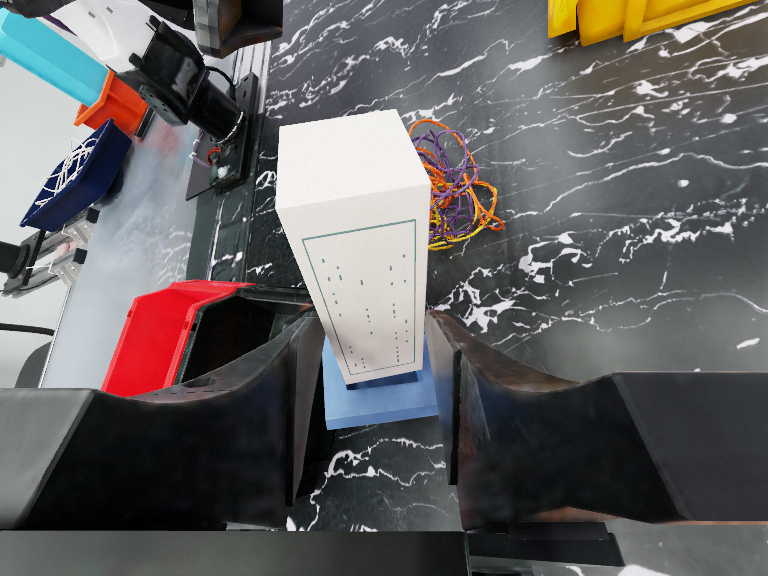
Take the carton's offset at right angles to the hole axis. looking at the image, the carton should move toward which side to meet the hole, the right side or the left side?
the right side

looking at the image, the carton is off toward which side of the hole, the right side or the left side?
the left side

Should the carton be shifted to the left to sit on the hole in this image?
No

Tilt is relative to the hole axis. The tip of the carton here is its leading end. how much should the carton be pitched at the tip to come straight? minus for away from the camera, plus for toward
+2°

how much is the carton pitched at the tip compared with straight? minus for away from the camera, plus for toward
-2°

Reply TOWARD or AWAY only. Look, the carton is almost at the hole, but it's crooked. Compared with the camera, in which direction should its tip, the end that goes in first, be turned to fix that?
TOWARD

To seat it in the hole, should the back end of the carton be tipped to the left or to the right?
right

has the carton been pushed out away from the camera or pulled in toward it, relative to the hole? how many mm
pulled in toward the camera, 1.8 mm
